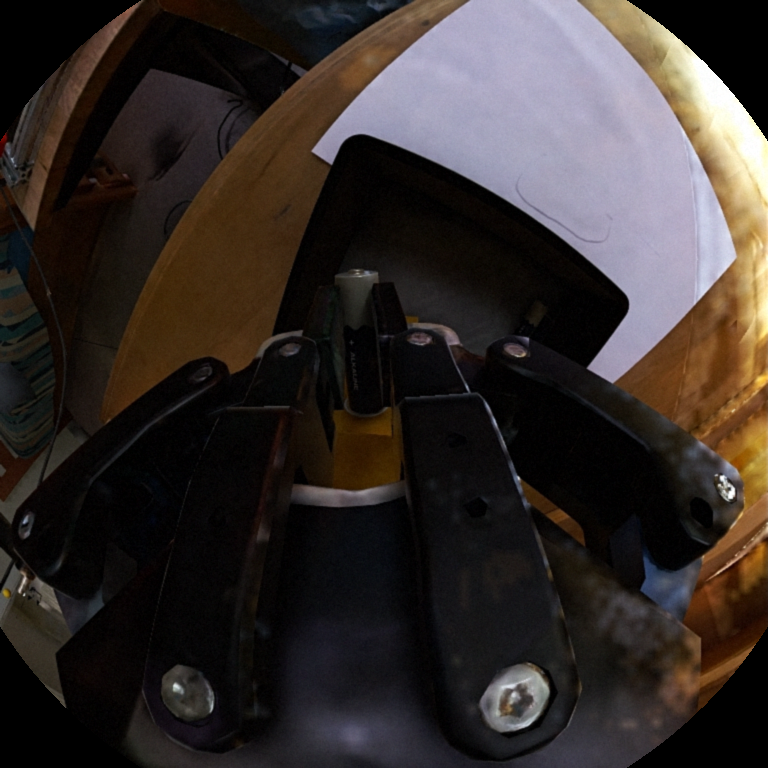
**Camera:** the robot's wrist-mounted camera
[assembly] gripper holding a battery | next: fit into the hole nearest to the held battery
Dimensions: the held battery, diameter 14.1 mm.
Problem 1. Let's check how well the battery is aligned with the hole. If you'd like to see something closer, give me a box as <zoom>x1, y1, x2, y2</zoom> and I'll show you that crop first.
<zoom>230, 270, 440, 480</zoom>
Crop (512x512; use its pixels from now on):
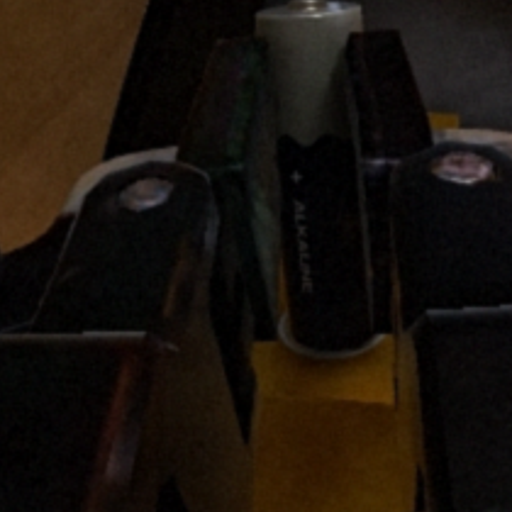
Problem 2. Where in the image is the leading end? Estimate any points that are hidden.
(334, 328)
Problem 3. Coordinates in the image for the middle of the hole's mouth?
(333, 323)
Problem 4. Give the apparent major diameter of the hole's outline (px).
100 px
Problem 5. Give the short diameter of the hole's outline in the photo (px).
60 px
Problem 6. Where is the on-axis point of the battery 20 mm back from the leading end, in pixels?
(323, 209)
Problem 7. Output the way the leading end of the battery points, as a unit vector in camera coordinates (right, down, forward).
[0.05, 0.89, 0.45]
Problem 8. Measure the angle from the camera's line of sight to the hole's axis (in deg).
53.2°
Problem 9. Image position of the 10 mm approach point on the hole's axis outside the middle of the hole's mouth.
(329, 272)
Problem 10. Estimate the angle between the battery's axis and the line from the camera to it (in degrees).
59.8°
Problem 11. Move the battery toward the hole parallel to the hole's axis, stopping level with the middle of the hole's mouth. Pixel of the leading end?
(335, 341)
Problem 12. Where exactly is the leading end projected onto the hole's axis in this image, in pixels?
(332, 310)
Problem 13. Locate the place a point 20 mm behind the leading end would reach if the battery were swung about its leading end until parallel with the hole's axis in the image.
(325, 216)
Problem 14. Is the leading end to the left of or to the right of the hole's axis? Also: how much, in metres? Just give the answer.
Right, 0.0001 m
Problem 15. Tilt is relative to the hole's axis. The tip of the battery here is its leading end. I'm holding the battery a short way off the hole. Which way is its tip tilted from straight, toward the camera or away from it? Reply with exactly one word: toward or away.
toward
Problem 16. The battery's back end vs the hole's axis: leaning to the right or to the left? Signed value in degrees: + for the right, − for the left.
-0.5
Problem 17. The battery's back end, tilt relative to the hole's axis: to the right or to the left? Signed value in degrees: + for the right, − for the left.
-0.5
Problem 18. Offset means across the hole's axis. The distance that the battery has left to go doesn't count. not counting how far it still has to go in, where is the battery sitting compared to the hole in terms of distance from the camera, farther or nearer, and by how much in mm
nearer, 4.9 mm
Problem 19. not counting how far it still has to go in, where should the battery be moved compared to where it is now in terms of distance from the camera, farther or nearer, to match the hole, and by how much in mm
farther, 4.9 mm
